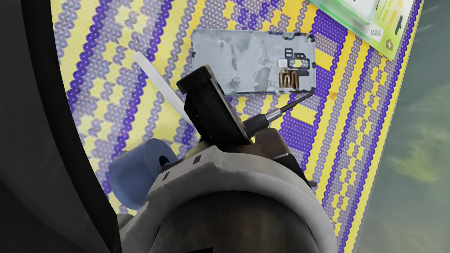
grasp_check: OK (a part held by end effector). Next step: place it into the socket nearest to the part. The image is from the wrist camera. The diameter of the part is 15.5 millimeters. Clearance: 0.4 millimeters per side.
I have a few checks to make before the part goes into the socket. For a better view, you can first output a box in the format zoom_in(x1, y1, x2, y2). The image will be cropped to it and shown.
zoom_in(110, 130, 210, 230)
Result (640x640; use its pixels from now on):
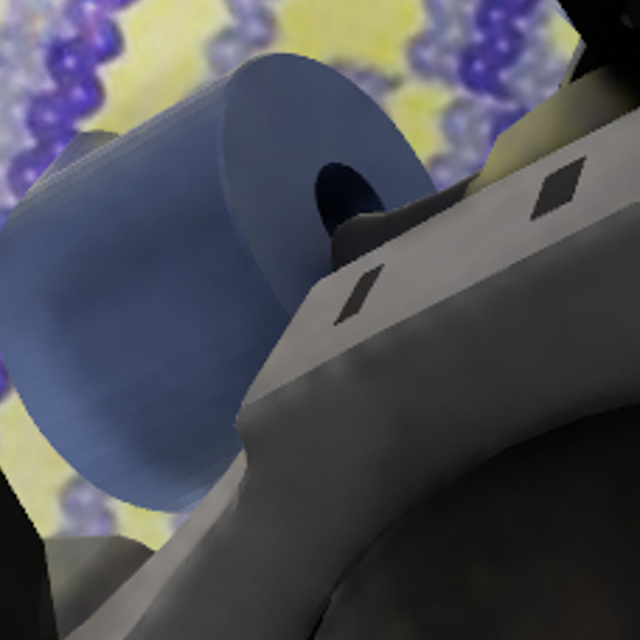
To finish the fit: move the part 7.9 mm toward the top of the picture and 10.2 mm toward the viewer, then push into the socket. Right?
Not yet. That move goes the wrong way. Shift the part 7.9 mm toward the top of the picture and 10.2 mm away from the viewer. Then push it straight in.
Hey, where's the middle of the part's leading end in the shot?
[366, 279]
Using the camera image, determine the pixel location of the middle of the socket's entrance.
[356, 217]
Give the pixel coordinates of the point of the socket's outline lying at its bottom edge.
[384, 271]
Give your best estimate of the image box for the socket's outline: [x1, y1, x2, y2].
[315, 162, 394, 273]
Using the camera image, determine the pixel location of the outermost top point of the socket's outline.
[327, 163]
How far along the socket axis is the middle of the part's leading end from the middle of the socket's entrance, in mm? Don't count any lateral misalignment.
3.0 mm
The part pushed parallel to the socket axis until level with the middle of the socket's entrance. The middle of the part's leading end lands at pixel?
[347, 289]
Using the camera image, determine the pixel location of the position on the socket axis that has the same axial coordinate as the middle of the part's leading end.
[373, 207]
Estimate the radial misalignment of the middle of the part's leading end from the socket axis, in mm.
12.9
